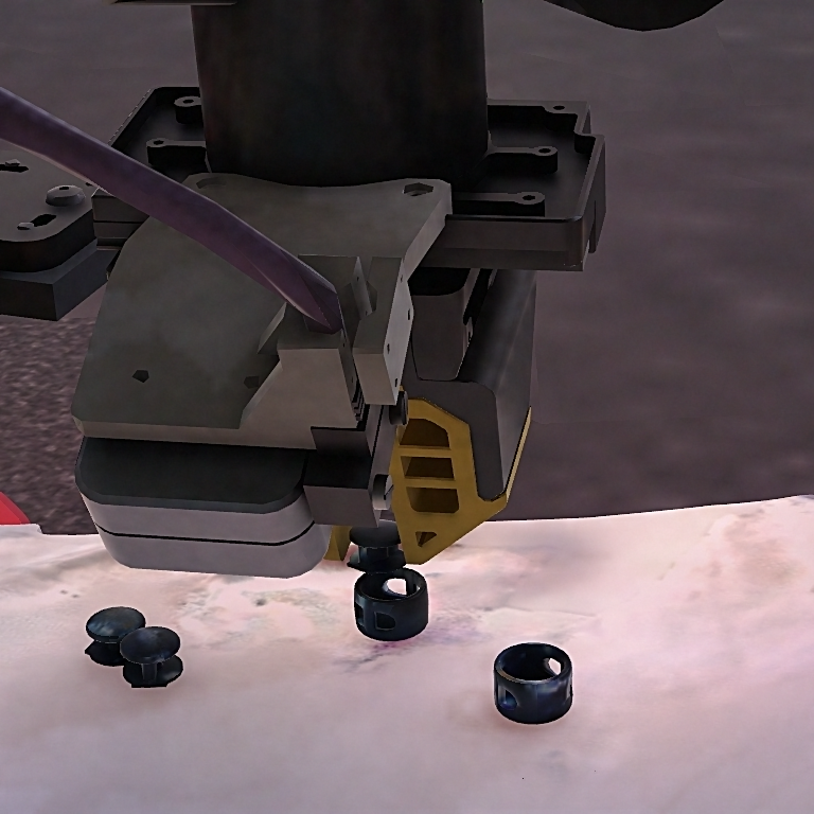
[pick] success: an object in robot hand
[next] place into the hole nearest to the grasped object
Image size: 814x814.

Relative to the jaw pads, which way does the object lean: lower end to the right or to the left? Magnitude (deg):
0°
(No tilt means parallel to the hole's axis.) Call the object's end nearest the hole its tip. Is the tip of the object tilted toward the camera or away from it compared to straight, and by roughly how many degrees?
Toward the camera, 7°
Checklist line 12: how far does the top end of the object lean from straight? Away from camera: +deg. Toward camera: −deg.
7°
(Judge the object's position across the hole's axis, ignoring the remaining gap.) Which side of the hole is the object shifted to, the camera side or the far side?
The far side, 7 mm.
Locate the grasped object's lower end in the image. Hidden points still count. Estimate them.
(378, 561)
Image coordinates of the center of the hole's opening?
(390, 583)
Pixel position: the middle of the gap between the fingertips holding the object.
(379, 554)
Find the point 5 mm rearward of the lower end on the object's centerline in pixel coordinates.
(378, 541)
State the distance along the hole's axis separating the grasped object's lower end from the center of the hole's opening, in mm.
1 mm
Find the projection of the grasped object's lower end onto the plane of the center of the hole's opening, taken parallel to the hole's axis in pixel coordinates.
(379, 567)
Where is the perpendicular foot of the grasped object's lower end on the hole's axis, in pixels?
(390, 578)
